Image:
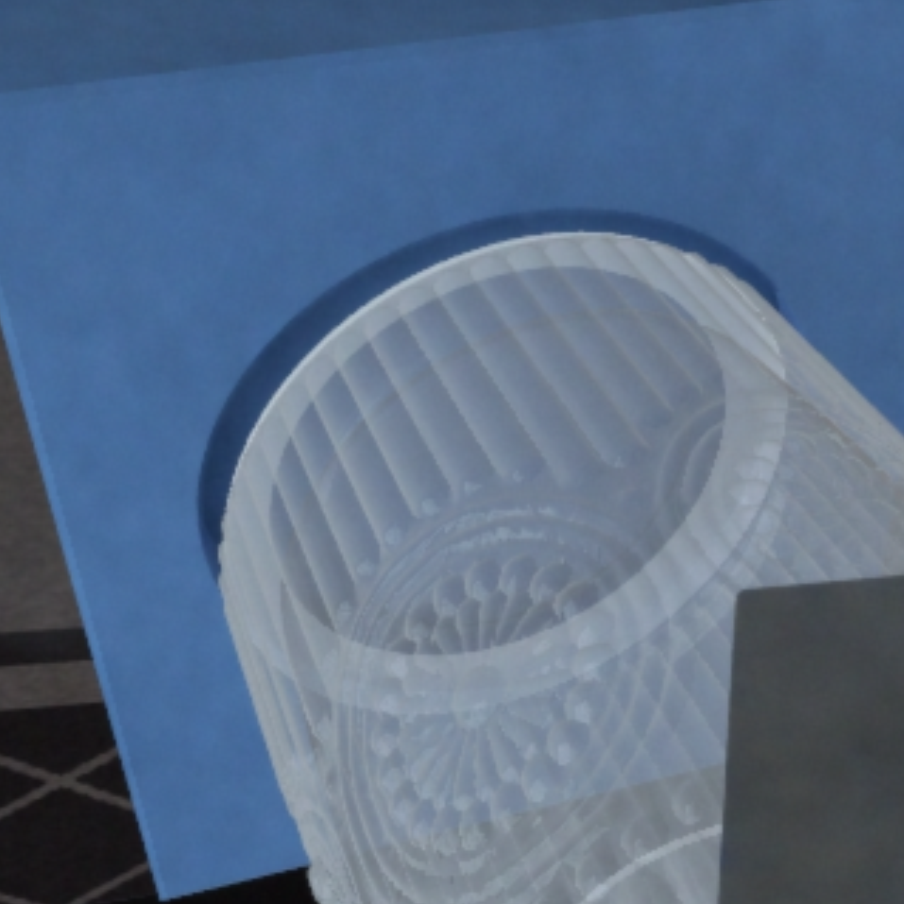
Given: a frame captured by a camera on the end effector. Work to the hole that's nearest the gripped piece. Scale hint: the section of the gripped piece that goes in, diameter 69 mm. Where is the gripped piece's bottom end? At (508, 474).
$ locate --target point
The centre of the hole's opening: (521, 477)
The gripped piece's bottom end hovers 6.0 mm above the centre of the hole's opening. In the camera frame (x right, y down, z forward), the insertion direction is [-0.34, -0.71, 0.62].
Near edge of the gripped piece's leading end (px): (419, 261)
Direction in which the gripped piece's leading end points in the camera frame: [-0.45, -0.66, 0.61]
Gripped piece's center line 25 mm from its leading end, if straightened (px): (573, 635)
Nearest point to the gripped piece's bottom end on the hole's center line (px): (535, 511)
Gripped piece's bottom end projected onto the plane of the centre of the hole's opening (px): (493, 439)
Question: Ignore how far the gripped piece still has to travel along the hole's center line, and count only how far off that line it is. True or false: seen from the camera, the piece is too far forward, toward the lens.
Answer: True
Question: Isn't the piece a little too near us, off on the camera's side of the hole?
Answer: Yes
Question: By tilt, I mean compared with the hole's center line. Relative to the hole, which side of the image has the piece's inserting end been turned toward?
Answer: Left
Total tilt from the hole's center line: 7°
